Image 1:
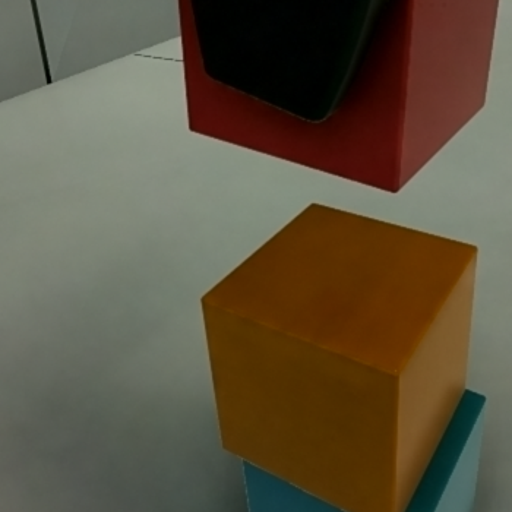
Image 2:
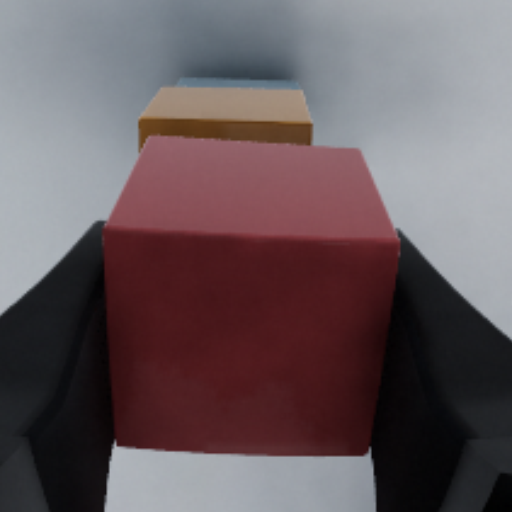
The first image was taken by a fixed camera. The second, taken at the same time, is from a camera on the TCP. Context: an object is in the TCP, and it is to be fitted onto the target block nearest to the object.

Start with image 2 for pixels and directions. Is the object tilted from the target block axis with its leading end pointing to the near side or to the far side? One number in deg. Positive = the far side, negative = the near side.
-3

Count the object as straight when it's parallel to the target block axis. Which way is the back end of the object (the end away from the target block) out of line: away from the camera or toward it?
Away from the camera

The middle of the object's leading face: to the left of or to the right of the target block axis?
Right

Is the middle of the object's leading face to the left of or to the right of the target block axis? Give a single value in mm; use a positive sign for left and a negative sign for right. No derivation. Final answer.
-6.3

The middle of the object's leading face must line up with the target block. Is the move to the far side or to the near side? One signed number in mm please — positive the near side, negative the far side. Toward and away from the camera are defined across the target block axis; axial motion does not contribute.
-3.8

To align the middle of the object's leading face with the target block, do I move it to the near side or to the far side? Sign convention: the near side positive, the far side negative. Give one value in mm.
-3.8
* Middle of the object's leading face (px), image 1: [345, 119]
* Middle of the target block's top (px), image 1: [346, 269]
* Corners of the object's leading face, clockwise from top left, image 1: [186, 132], [310, 68], [485, 108], [396, 197]
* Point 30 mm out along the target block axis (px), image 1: [344, 127]
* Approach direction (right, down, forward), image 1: [0.02, 0.90, 0.44]
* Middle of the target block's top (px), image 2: [223, 203]
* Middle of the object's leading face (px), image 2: [250, 238]
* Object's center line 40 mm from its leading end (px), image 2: [247, 357]
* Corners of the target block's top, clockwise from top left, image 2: [136, 116], [314, 121], [305, 282], [140, 276]
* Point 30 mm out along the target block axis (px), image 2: [216, 256]
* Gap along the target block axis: 28.5 mm
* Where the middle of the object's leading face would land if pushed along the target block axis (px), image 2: [251, 190]
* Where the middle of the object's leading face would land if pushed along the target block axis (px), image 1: [347, 248]

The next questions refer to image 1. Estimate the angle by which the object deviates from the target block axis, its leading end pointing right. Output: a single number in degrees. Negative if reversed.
-3

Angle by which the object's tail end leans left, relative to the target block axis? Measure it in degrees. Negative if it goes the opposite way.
-3
